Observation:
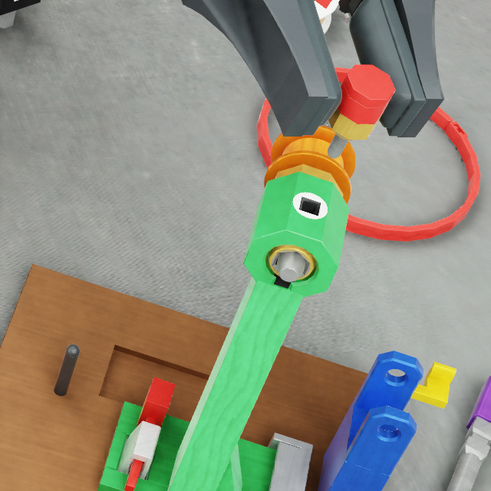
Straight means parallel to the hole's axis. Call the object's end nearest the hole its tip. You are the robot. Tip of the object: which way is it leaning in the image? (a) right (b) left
b

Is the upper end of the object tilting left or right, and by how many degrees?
Right, 3 degrees

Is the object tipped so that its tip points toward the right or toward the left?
Its tip points toward the left.

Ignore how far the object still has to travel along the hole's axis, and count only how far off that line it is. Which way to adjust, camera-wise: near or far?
Near.

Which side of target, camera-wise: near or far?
Far.

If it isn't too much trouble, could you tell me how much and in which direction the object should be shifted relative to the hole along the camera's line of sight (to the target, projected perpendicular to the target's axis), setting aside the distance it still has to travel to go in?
1 mm toward the camera

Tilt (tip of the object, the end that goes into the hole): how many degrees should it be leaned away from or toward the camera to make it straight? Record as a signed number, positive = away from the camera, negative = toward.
-2°
